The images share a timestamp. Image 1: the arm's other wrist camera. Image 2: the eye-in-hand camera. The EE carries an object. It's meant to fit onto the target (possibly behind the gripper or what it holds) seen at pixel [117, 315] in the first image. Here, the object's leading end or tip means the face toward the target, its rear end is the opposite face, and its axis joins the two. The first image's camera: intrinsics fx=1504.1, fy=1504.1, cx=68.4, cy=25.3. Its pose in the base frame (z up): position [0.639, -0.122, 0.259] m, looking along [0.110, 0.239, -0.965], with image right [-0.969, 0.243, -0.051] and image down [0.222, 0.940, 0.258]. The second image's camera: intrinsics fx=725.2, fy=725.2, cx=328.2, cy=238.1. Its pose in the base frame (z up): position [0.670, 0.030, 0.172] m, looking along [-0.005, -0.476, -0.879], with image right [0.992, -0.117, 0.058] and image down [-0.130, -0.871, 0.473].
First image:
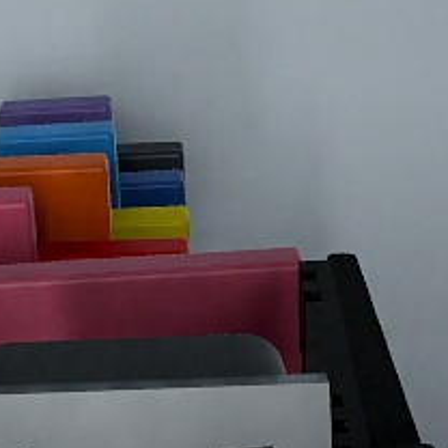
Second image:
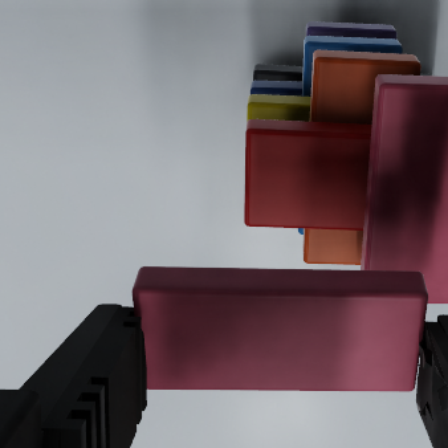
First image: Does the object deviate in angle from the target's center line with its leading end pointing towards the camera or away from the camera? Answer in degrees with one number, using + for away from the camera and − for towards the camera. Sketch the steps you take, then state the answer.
Leading end at (140, 324)
10 mm back along its center line: (140, 355)
If it were straight, that would be at (139, 360)
The difference has a component of 4.7 px towards the camera
At about 7.21 px/mm, that's 4.7 / 7.21 = 0.7 mm
Its rear end leans asin(0.7 / 10) = 4° that way, so its leading end points away from the camera
=> 4

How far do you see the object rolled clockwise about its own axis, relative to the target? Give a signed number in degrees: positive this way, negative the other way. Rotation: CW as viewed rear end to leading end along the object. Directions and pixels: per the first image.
-2

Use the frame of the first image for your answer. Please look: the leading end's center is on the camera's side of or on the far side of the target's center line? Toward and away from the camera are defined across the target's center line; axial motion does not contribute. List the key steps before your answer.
The first image: leading end at (140, 324), target at (117, 315)
The second image: leading end at (281, 317), target at (306, 183)
Let g be the gap along the axis, d the offset away from the first image's camera, and s the offset to the right in the first image
s ≈ 3.2 mm
In the first image it looks 1.1 mm out along the axis: 0.44 g + 0.9 d - 0.01 s = 1.1
In the second image it looks 20.9 mm out along the axis: 0.41 g - 0.9 d - 0.18 s = 20.9
Solving: g = 26.6 mm, d = -11.7 mm
=> Camera's side

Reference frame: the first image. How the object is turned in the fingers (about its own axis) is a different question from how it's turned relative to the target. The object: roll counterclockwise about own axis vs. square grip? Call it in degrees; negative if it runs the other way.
1
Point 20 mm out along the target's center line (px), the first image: (114, 379)
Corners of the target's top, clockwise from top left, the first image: (38, 256), (191, 252), (196, 373), (45, 376)
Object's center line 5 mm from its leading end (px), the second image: (281, 337)
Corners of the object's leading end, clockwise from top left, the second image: (138, 263), (423, 268), (409, 365), (149, 362)
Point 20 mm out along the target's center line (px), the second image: (310, 233)
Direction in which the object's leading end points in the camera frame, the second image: [-0.04, -0.53, 0.85]
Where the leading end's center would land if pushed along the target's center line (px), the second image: (281, 237)
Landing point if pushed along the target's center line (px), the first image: (141, 244)

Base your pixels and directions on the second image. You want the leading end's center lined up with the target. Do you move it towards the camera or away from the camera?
Towards

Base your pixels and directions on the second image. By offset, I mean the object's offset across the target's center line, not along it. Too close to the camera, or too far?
Too far.

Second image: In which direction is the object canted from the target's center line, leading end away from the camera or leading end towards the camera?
Towards
